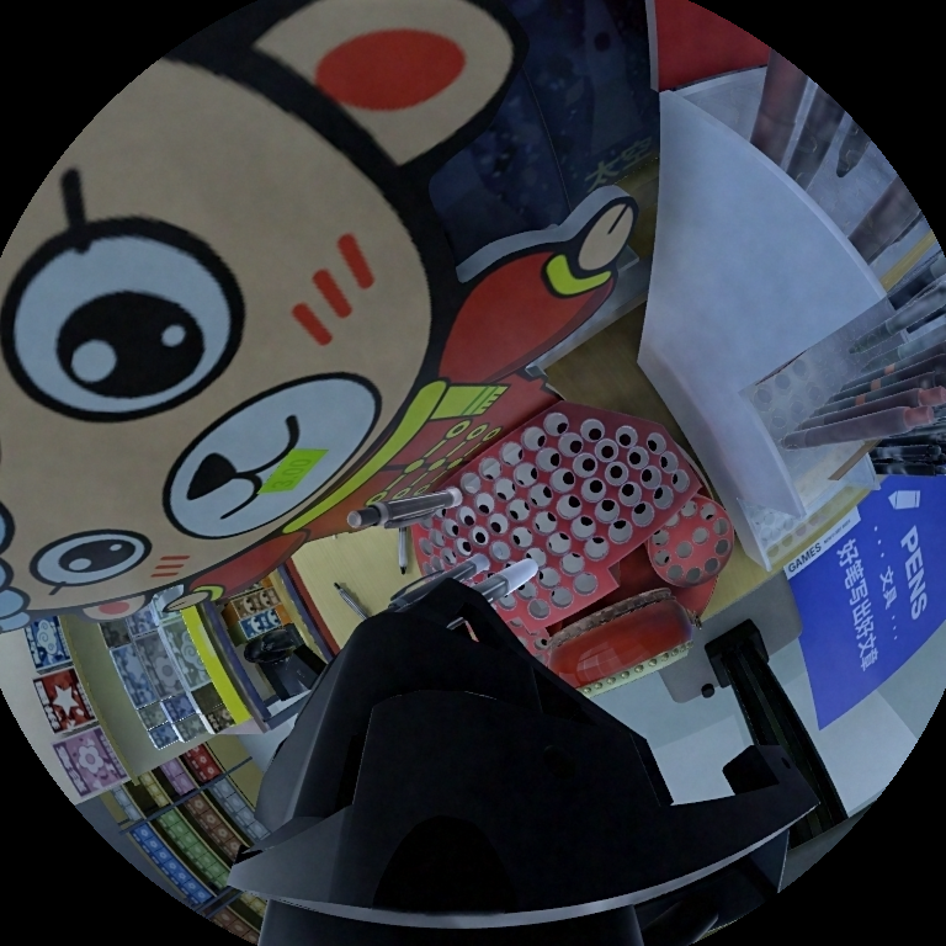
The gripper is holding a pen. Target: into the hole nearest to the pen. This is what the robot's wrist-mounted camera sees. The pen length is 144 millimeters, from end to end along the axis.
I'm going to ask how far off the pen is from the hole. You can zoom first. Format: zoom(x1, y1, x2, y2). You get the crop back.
zoom(460, 500, 590, 630)
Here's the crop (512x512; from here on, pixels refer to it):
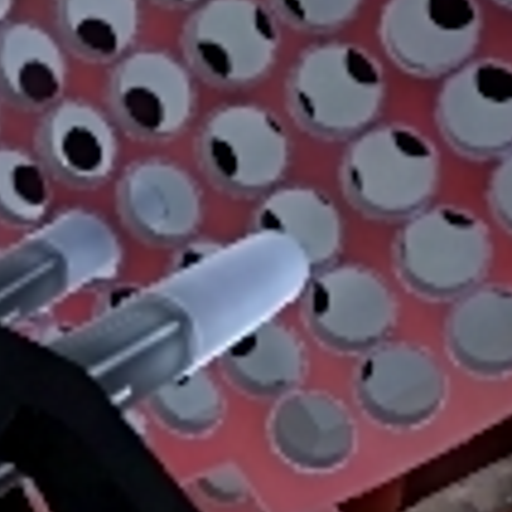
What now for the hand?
Swing the pen's rear end 5 degrees to the right and 6 degrees toward the bottom of the picture, pivoting on its leading end. Move the pen 0.0022 m toward the top of the picture. Then slide it straight in.
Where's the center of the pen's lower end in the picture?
(300, 250)
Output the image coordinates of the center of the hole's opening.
(296, 230)
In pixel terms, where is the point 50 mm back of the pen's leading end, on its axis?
(176, 325)
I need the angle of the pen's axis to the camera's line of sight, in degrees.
19 degrees
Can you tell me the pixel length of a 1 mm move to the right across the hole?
6.6
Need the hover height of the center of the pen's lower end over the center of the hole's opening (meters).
0.0026 m
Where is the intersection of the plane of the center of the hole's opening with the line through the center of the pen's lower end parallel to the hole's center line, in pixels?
(303, 245)
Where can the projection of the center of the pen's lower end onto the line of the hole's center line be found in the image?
(292, 235)
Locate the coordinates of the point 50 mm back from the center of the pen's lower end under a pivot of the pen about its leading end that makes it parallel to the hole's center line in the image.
(207, 374)
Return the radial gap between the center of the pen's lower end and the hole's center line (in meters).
0.0025 m
